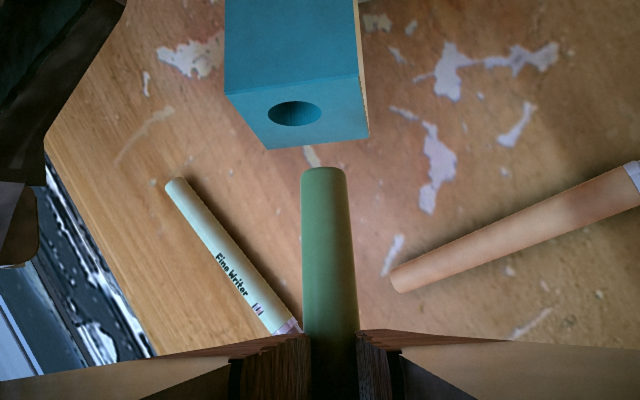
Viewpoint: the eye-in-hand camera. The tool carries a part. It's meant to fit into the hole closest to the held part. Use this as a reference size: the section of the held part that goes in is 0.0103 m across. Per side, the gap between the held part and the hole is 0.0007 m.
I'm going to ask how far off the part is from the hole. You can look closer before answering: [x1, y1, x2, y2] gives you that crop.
[180, 70, 500, 390]
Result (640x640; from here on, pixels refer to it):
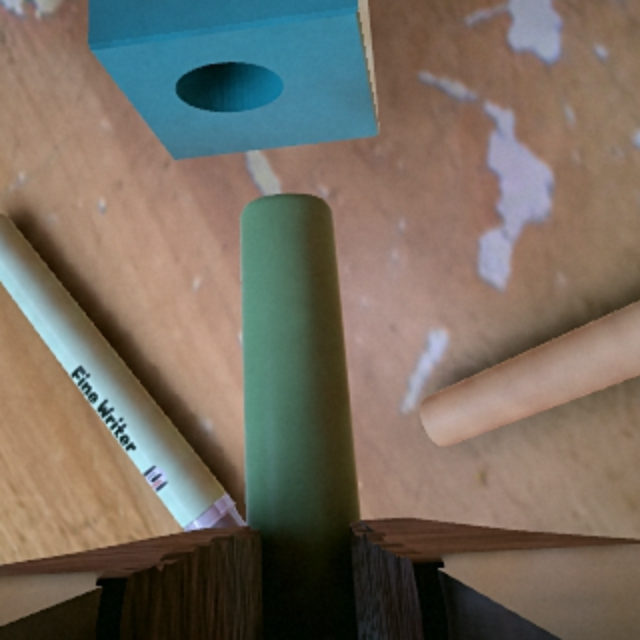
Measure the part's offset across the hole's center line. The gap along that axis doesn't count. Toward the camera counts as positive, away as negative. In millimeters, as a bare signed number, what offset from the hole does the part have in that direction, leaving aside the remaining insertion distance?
2.1
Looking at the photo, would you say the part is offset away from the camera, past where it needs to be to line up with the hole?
No
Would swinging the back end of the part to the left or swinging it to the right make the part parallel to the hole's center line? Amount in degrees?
0°
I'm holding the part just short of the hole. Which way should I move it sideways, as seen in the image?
Left.
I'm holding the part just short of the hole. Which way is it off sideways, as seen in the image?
Right.
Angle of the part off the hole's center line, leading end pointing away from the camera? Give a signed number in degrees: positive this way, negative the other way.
+1
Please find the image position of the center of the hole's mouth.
[229, 88]
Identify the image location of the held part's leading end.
[286, 206]
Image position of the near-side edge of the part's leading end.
[286, 188]
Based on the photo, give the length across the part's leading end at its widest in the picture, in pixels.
93
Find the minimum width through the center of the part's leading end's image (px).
33
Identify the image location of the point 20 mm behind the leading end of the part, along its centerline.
[297, 405]
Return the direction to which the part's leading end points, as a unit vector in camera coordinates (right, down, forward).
[-0.05, -0.95, 0.30]
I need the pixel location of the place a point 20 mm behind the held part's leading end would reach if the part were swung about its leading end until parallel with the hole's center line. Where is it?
[297, 405]
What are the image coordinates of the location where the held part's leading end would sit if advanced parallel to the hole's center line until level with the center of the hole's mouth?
[278, 77]
